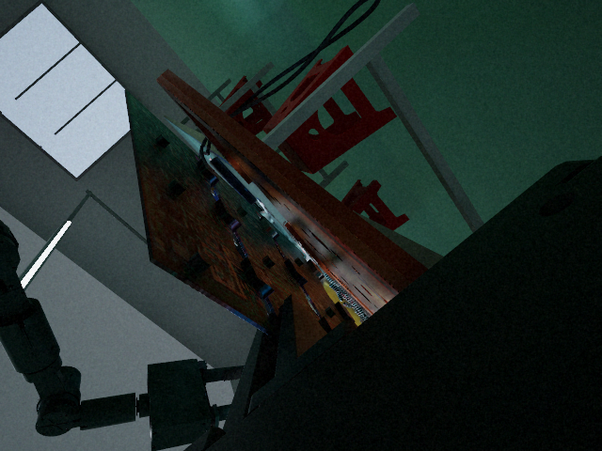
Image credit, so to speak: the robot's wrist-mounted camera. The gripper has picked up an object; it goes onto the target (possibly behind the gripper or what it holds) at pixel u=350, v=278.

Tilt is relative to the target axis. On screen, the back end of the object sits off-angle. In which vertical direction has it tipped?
Up
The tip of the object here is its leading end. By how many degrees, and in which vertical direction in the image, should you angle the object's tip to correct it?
3.4° up
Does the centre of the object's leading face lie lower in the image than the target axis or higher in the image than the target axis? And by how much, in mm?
Higher, 29 mm
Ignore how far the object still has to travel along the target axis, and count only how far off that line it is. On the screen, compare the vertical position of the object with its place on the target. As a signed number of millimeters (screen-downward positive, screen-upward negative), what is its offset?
-29 mm
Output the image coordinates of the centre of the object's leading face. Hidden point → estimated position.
(286, 263)
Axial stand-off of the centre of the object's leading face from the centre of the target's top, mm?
19 mm
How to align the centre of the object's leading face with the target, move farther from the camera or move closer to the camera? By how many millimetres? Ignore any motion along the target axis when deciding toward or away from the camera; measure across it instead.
Can't tell exactly from this view: probably between 27 mm closer and 4 mm closer. I'd look again from closer, or from another side.
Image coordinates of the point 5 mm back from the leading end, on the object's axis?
(279, 269)
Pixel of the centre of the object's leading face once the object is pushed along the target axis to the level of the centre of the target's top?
(311, 240)
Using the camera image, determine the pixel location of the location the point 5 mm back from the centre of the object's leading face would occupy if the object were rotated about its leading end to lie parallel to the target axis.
(279, 270)
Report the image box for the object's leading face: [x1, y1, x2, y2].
[164, 138, 395, 383]
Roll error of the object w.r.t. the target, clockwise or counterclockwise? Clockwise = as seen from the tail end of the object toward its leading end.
Counterclockwise
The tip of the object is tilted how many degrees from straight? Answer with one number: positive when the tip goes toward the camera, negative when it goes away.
+8.1°
